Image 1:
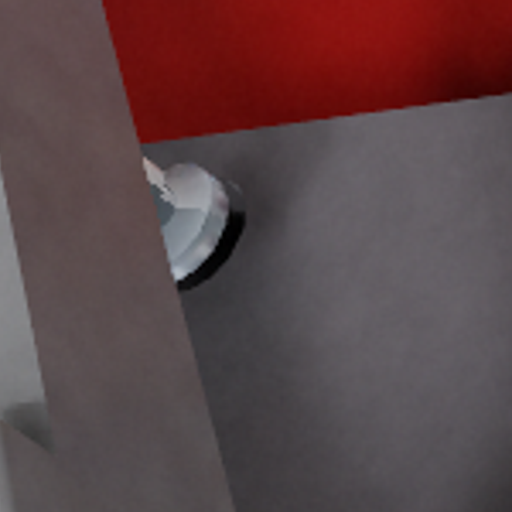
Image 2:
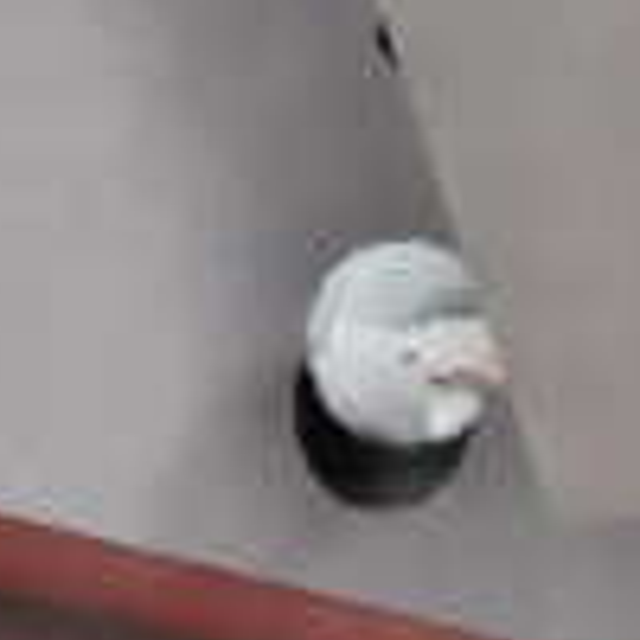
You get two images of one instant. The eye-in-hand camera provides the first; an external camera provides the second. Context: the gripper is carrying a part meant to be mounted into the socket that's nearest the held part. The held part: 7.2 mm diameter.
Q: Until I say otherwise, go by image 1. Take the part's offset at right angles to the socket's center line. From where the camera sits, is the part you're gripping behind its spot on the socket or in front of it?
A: In front
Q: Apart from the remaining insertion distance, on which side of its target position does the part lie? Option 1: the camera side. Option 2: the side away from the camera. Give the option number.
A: 1
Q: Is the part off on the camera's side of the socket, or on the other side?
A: the camera's side
